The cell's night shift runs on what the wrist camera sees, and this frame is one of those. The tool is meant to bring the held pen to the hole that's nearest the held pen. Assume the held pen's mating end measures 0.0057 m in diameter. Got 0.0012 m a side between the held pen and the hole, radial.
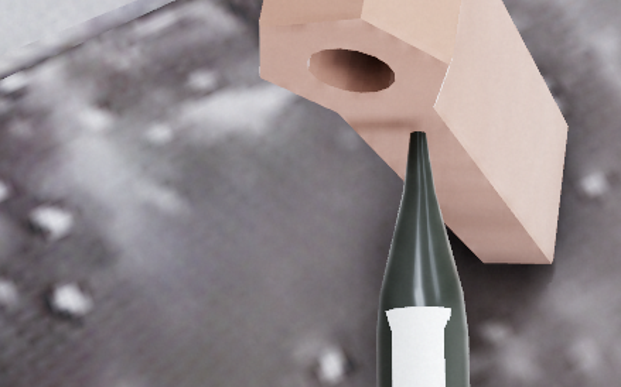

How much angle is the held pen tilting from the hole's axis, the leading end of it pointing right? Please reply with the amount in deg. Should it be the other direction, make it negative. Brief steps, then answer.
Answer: Leading end at (418,133)
20 mm back along its center line: (422,335)
If it were straight, that would be at (387,329)
The difference has a component of 35.7 px right
At about 10.66 px/mm, that's 35.7 / 10.66 = 3.3 mm
Its rear end leans asin(3.3 / 20) = 9° that way, so its leading end points left
Final answer: -9
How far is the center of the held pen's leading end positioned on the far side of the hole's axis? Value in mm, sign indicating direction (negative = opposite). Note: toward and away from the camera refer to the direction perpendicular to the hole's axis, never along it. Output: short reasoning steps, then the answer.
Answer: Leading end at (418,133), hole at (351,71)
Gap along the axis ≈ 1.4 mm
Pushed straight in, it lands at (420,121)
Its miss has a component of 37.0 px farther from the camera
Scale that way ≈ 4.7 px/mm
Offset = 37.0 / 4.7 = 7.9 mm
Final answer: 7.9
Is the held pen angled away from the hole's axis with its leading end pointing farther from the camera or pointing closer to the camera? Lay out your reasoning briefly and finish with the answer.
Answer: If it were straight, the held pen would be seen about 66° from end-on
It's seen about 71° from end-on
Its rear end leans 71 - 66 = 5° farther from the camera, so its leading end points closer to the camera
Final answer: Closer
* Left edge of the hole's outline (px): (306,63)
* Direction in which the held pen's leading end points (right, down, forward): [-0.02, -0.98, 0.18]
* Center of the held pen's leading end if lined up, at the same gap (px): (348,85)
